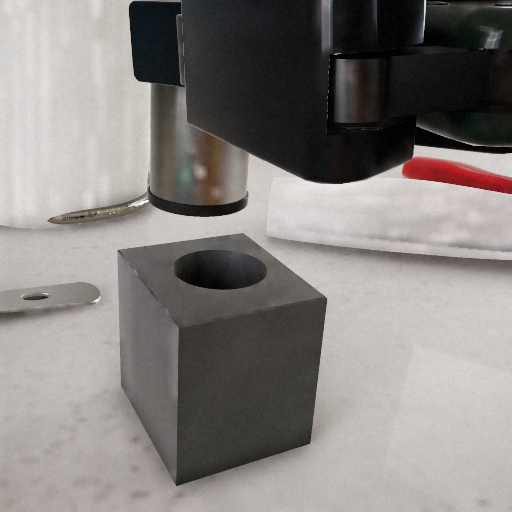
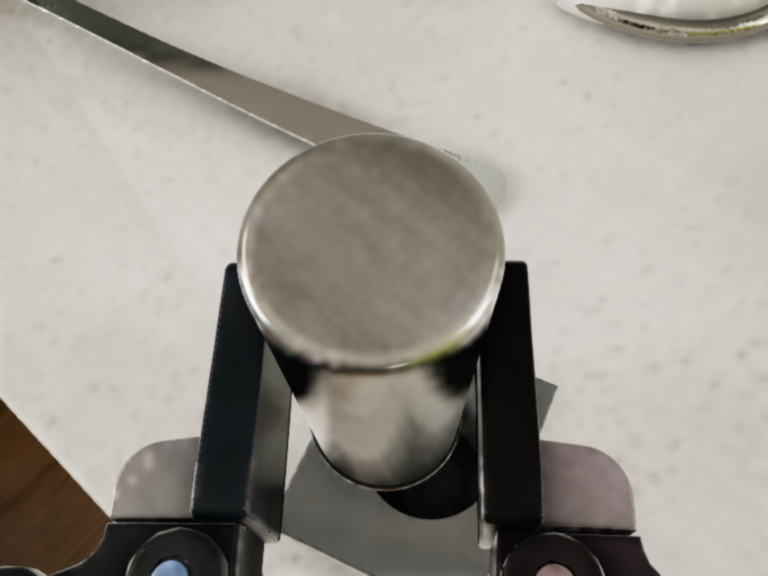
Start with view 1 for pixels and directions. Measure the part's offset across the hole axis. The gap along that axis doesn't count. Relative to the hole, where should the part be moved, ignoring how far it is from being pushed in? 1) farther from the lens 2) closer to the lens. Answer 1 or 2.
1
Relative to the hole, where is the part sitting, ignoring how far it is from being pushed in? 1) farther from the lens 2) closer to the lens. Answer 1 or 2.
2
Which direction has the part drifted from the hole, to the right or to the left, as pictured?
It has drifted to the left.
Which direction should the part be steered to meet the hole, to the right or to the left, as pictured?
It should be steered to the right.
